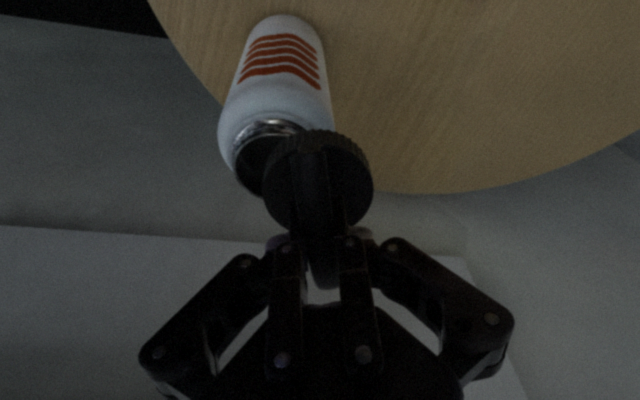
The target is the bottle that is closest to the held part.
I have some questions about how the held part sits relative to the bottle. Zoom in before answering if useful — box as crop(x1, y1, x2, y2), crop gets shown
crop(190, 50, 480, 340)
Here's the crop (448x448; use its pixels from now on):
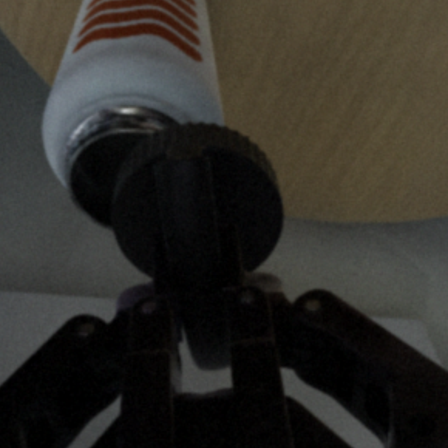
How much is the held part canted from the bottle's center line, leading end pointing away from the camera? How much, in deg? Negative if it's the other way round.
6
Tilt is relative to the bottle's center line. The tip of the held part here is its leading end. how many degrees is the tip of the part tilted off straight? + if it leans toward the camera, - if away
-6°
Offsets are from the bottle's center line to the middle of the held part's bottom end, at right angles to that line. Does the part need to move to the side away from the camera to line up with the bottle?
Yes
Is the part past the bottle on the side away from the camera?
No
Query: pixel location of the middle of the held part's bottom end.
[197, 196]
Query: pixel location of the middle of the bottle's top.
[131, 185]
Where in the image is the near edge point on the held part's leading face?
[201, 120]
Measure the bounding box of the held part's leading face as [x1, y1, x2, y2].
[115, 120, 278, 260]
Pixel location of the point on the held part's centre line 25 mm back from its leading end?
[198, 230]
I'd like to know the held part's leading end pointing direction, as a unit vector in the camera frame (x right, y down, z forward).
[-0.03, -0.57, 0.82]
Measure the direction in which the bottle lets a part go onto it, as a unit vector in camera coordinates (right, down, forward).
[-0.04, -0.65, 0.76]
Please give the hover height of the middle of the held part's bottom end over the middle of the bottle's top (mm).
15
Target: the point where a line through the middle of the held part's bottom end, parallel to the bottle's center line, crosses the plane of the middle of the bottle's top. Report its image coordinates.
[195, 176]
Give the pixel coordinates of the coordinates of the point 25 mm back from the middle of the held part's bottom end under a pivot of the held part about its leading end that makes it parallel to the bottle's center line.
[199, 235]
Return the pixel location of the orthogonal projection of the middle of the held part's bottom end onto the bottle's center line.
[129, 206]
